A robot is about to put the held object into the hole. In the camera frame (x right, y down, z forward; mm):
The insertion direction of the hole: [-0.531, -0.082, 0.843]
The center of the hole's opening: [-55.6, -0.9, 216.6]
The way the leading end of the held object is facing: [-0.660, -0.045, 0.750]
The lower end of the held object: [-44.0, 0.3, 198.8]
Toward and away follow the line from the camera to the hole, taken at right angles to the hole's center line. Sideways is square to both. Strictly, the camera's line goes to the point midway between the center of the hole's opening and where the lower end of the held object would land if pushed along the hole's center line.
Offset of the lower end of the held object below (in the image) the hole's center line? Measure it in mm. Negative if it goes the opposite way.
-0.6
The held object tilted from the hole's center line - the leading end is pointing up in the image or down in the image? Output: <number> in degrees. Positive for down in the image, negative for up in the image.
4
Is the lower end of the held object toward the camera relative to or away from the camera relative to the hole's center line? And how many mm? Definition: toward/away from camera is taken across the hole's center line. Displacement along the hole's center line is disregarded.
0.2 mm away
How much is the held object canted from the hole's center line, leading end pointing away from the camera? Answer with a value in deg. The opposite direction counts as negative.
-8
